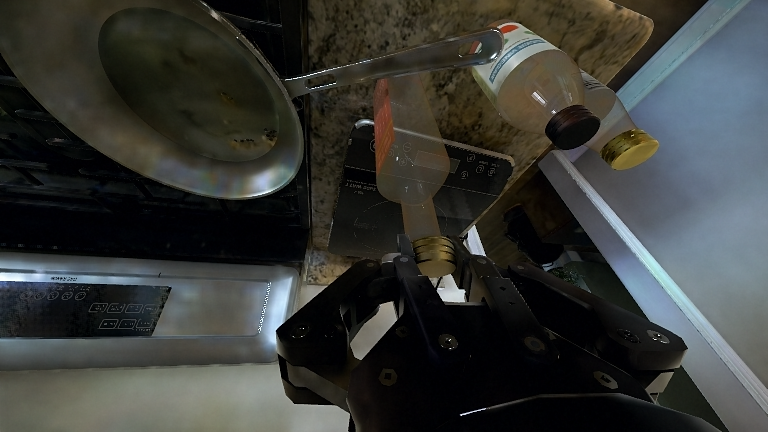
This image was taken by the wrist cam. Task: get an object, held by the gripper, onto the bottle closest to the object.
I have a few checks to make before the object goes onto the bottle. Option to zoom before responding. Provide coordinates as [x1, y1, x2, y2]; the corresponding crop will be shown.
[350, 190, 450, 290]
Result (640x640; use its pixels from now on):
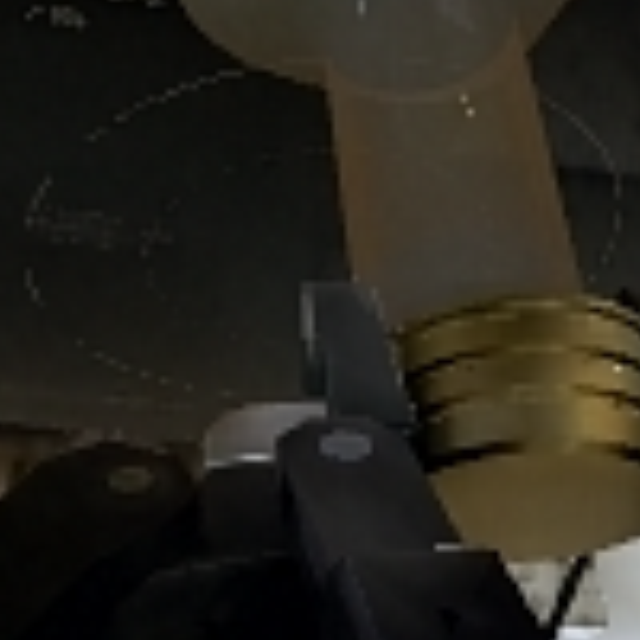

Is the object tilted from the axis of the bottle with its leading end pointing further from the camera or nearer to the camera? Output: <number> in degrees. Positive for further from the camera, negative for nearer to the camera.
-1

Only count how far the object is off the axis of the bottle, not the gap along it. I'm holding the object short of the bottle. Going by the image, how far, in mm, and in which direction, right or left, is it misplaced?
3.5 mm, right

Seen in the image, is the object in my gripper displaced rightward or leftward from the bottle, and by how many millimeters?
Rightward, 3.5 mm

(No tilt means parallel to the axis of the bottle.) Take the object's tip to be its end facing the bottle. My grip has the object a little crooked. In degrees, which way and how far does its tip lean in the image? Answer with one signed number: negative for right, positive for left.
-4°

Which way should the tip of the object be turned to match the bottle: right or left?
Left
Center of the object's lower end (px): (512, 363)
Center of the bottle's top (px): (471, 322)
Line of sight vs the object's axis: 63 degrees
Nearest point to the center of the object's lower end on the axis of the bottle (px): (479, 368)
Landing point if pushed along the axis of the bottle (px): (503, 318)
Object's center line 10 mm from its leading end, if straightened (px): (528, 448)
